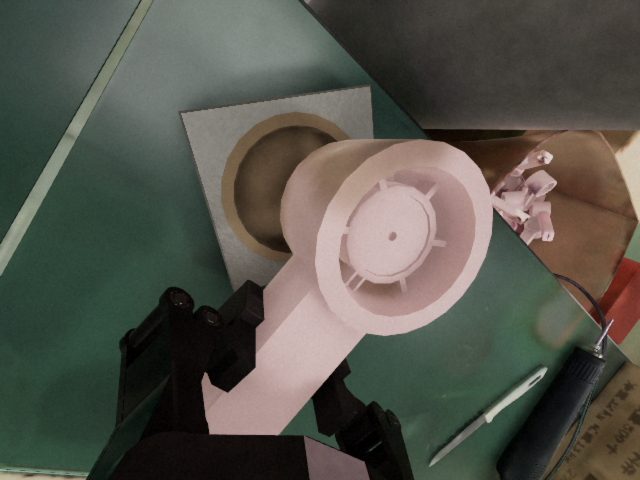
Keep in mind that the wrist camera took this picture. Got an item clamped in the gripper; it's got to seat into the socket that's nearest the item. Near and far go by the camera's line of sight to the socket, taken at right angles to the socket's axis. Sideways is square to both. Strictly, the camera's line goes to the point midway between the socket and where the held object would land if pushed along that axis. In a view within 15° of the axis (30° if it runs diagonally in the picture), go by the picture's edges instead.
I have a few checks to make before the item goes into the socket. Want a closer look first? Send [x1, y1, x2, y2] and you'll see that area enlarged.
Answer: [170, 50, 460, 340]
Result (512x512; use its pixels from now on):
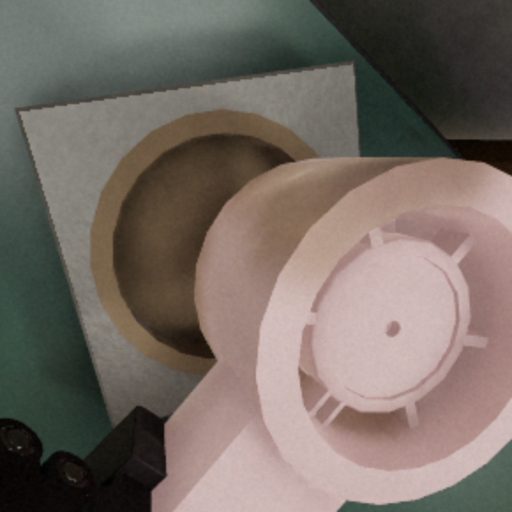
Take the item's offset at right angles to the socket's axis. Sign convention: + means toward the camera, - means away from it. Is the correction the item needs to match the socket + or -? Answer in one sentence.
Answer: The correction is +.
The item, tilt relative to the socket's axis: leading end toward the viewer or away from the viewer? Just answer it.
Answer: away
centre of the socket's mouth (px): [229, 253]
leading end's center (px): [312, 285]
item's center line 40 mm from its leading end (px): [401, 333]
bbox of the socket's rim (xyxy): [112, 132, 329, 358]
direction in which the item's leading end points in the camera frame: [-0.32, -0.30, 0.90]
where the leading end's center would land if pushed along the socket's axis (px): [267, 260]
